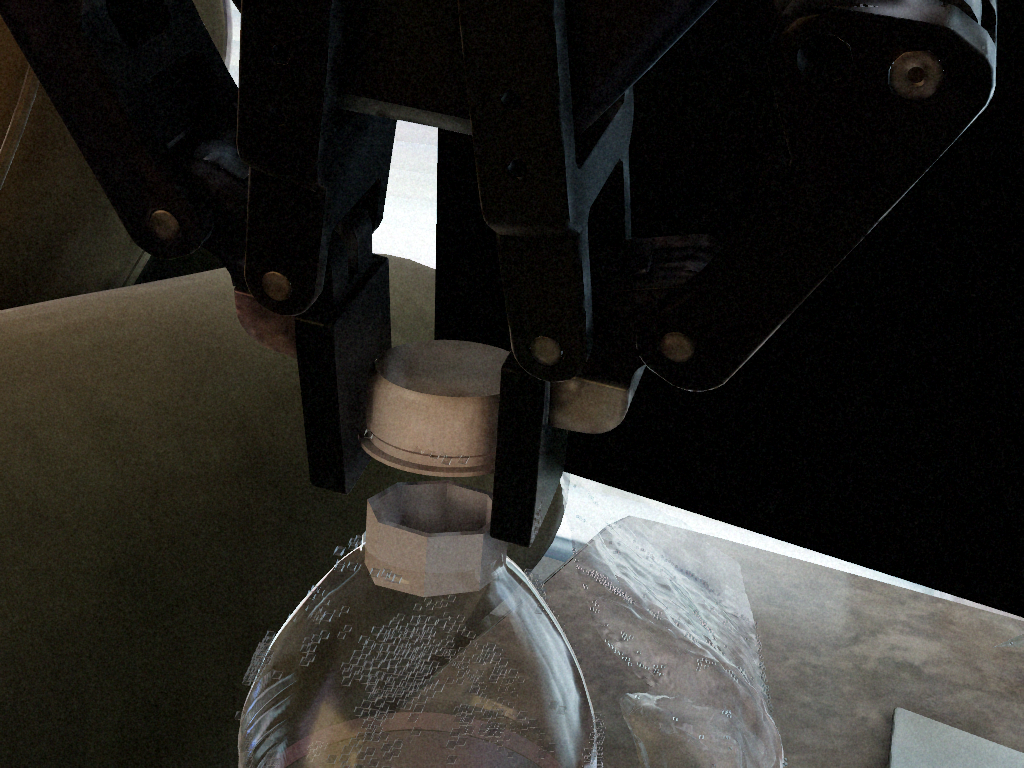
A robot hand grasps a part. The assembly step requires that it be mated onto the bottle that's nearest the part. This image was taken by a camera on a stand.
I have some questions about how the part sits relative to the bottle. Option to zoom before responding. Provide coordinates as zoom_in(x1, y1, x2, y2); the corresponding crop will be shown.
zoom_in(270, 330, 590, 650)
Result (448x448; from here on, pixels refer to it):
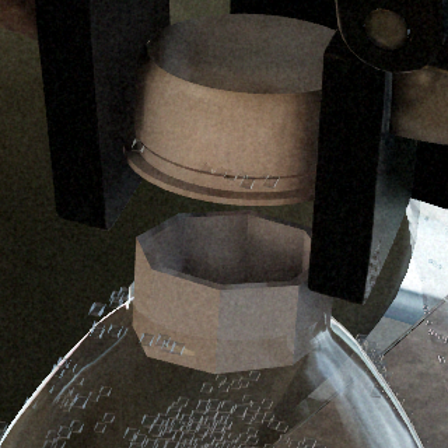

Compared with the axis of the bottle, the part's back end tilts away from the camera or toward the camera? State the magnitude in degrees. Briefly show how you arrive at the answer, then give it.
Leading end at [246, 153]
10 mm back along its center line: [250, 80]
If it were straight, that would be at [251, 77]
The difference has a component of 2.0 px toward the camera
At about 2.51 px/mm, that's 2.0 / 2.51 = 0.8 mm
Its back end leans asin(0.8 / 10) = 5° that way, so its leading end points away from the camera
Answer: toward, 5°

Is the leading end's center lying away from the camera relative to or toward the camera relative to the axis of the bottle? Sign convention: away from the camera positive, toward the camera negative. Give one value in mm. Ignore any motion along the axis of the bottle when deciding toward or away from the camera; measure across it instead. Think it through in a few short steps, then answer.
Leading end at [246, 153], bottle at [236, 247]
Gap along the axis ≈ 10.6 mm
Pushed straight on, it lands at [241, 231]
Its miss has a component of 16.4 px away from the camera
Scale that way ≈ 3.2 px/mm
Offset = 16.4 / 3.2 = 5.1 mm
Answer: 5.1

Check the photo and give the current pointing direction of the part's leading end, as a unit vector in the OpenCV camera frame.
[-0.08, 0.92, 0.38]

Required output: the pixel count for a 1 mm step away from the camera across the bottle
3.3

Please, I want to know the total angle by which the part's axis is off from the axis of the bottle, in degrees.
5°
